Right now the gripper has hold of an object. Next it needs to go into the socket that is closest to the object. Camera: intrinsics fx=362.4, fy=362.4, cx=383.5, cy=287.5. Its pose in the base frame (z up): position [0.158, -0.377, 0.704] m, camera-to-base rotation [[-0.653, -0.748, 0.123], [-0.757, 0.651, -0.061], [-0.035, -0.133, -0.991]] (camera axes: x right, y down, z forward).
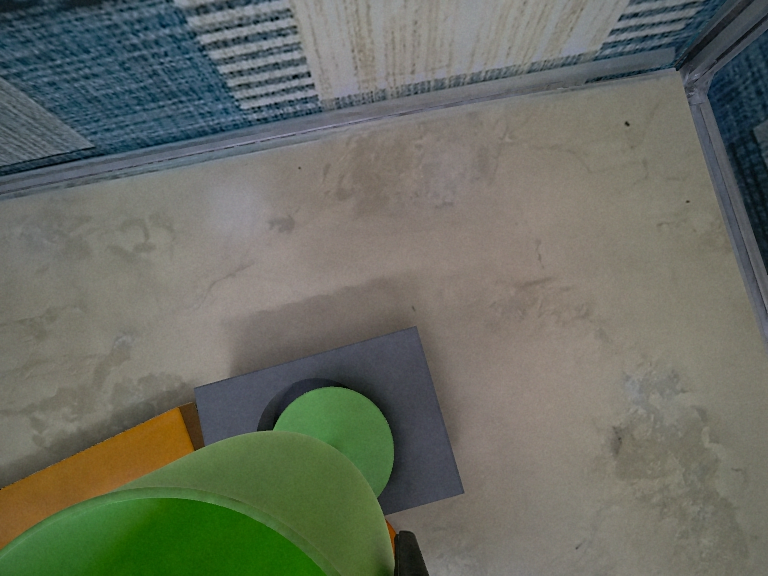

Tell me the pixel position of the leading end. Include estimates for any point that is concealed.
[331, 450]
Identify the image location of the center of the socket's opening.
[315, 439]
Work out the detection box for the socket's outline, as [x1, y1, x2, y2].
[255, 378, 375, 504]
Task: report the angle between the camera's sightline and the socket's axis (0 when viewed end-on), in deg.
19
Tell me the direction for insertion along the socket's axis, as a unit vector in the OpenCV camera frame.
[0.03, 0.13, 0.99]
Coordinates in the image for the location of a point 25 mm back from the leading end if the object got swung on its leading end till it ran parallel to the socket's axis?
[323, 465]
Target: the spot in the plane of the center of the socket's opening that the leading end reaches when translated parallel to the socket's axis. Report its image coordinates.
[335, 444]
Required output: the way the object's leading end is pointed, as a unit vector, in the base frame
[-0.01, 0.01, -1.00]
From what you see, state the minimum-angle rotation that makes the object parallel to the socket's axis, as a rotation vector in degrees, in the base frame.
[-1, 0, 0]
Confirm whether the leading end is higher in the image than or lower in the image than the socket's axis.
lower
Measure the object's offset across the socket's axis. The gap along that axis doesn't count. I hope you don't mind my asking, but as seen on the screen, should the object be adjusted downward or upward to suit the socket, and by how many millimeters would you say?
Upward, 2.8 mm
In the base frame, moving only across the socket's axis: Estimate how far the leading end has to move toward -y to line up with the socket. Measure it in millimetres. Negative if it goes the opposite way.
-7.8
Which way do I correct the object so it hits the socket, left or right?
left
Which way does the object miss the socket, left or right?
right
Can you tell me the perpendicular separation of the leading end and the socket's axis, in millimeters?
12.9
